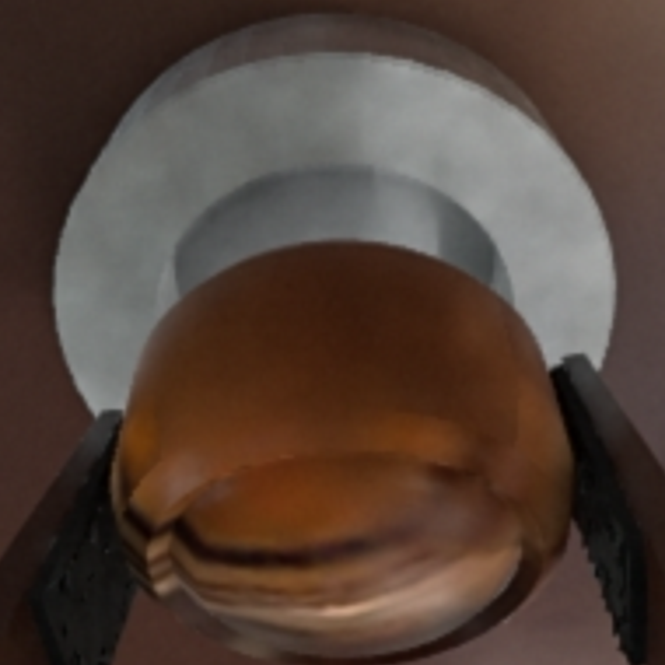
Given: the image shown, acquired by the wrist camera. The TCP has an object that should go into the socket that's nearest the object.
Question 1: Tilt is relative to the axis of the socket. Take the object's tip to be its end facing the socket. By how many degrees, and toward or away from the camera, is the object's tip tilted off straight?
9 degrees, toward the camera.

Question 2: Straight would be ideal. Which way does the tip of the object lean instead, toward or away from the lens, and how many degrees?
Toward the lens, 9°

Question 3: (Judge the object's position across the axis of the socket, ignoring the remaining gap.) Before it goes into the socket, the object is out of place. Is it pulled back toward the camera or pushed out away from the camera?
Pulled back
